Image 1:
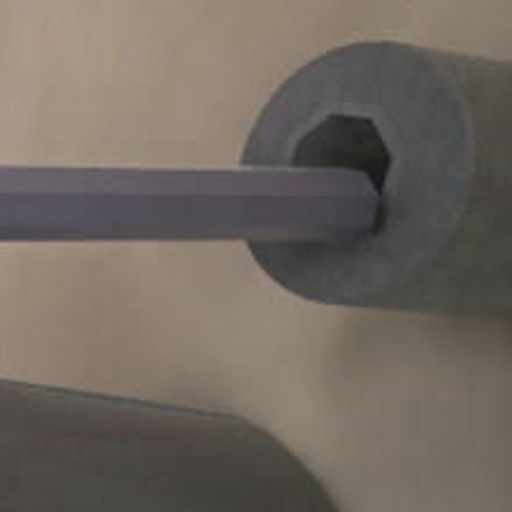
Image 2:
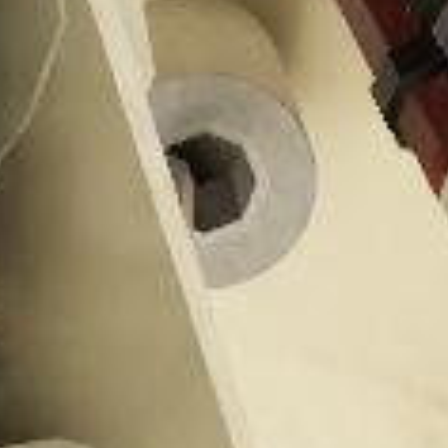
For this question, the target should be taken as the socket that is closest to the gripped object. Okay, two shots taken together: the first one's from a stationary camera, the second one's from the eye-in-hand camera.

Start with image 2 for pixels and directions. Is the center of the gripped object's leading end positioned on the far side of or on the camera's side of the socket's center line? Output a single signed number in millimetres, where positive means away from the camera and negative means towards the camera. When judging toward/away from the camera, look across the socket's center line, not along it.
-2
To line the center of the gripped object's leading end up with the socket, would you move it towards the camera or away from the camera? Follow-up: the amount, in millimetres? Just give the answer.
Away, 2 mm
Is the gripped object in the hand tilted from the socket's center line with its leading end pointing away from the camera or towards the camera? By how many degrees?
Away, 5°
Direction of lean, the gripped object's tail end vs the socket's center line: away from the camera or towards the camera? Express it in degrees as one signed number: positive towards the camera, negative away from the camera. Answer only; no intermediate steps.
+5
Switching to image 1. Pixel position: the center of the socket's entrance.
(334, 173)
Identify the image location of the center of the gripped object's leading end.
(351, 203)
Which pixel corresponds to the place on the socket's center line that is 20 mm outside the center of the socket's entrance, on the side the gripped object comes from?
(159, 149)
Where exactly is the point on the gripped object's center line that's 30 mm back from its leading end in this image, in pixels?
(74, 201)
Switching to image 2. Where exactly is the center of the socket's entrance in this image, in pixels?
(205, 182)
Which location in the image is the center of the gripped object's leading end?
(164, 181)
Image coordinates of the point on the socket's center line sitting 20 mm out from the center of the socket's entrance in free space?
(217, 240)
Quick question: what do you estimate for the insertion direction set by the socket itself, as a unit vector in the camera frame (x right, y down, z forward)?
[-0.02, -0.10, 0.99]
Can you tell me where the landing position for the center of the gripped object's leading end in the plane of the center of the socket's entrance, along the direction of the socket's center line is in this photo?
(163, 177)
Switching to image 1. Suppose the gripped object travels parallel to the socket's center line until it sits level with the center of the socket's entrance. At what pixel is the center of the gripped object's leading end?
(363, 205)
